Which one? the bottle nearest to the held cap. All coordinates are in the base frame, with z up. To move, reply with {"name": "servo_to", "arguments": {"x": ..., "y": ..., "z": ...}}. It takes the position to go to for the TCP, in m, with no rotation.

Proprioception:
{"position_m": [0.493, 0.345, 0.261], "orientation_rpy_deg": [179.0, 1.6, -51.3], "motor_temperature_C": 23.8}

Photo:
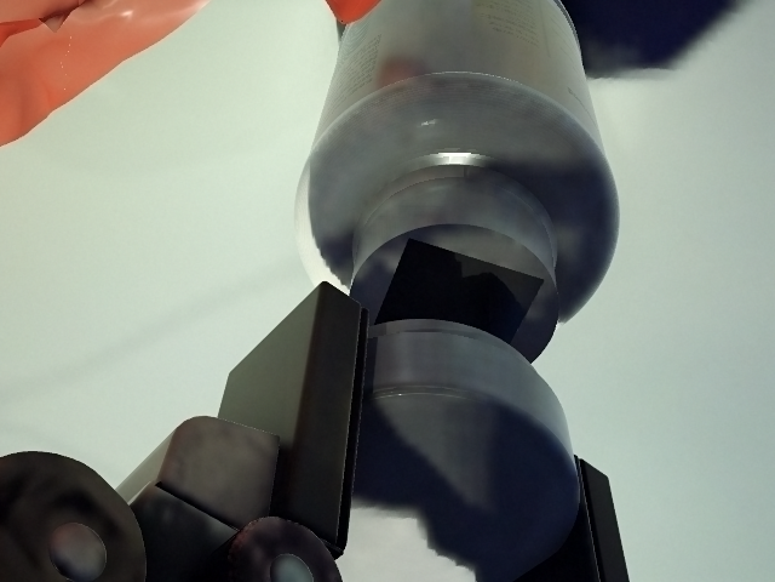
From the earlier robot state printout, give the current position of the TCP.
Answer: [0.493, 0.345, 0.261]
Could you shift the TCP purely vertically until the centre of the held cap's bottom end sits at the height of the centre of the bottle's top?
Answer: {"name": "servo_to", "arguments": {"x": 0.493, "y": 0.345, "z": 0.243}}
